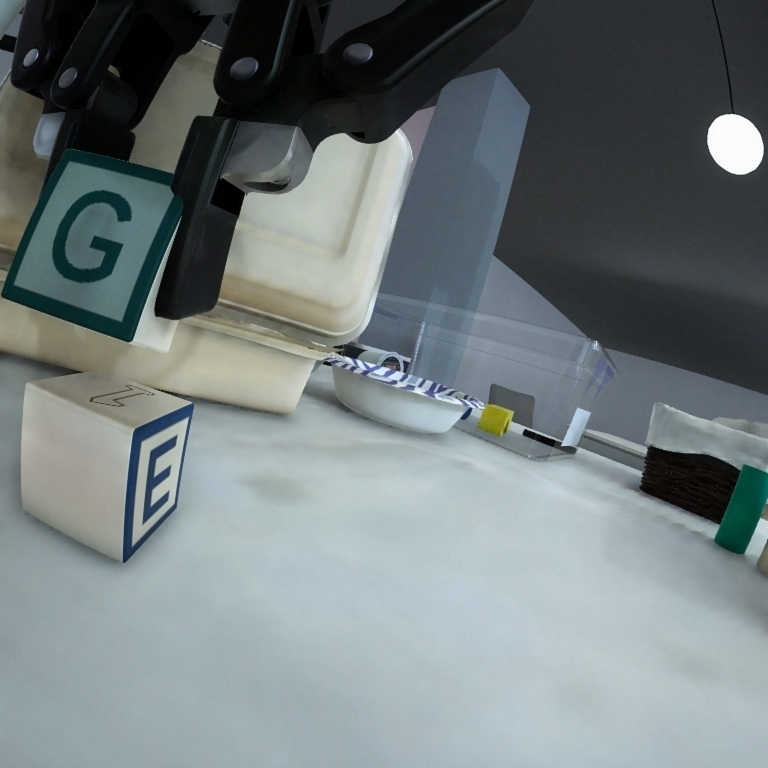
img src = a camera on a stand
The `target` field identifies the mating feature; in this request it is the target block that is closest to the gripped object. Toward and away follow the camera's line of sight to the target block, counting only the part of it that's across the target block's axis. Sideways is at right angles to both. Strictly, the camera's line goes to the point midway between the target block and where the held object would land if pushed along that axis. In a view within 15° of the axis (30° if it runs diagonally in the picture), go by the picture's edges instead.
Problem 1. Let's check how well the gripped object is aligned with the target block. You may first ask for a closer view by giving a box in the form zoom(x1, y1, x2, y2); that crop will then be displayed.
zoom(0, 150, 380, 530)
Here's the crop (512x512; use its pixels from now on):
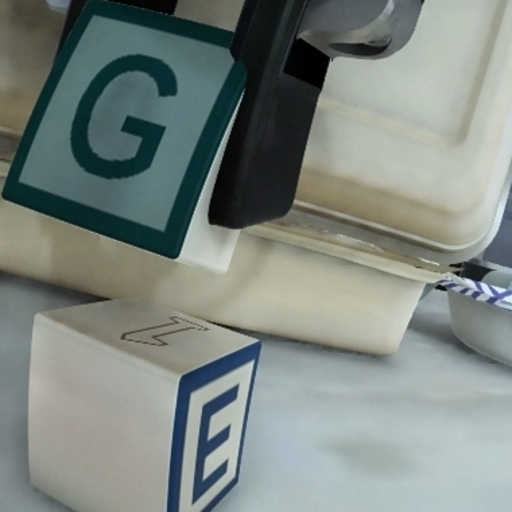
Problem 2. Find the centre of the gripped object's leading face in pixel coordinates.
(121, 241)
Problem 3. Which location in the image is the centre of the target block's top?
(153, 327)
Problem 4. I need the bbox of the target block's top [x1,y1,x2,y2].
[30, 294, 265, 377]
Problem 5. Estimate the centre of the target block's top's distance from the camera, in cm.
9.3 cm
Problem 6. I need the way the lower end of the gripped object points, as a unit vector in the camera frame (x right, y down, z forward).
[-0.28, 0.96, -0.08]
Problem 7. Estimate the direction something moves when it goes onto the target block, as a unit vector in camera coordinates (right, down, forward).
[-0.30, 0.95, 0.09]
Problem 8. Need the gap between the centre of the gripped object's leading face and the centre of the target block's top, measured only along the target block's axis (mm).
13.1 mm
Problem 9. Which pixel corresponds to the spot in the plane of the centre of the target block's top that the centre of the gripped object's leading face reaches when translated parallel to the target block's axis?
(106, 325)
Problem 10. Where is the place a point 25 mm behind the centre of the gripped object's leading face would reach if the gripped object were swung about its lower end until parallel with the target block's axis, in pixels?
(168, 77)
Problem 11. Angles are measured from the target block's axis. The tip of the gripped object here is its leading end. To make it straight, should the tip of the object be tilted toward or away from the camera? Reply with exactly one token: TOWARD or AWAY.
AWAY
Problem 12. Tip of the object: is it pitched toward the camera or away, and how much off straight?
Toward, 8°
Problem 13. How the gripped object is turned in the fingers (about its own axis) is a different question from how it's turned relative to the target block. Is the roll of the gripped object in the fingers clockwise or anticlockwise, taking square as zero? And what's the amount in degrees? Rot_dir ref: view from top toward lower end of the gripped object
Anticlockwise, 13°
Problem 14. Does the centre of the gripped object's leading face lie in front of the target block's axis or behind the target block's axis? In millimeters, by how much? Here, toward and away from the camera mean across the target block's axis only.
In front, 3.8 mm
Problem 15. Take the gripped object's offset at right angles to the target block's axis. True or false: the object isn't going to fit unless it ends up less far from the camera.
False
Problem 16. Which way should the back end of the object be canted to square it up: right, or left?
It should be canted left.
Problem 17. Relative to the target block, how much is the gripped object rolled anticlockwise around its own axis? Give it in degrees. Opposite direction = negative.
12
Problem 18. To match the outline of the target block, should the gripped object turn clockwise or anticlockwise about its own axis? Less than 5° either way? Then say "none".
Clockwise
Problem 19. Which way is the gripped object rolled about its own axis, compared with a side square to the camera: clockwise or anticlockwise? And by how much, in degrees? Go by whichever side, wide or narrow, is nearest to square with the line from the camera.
Clockwise, 24°
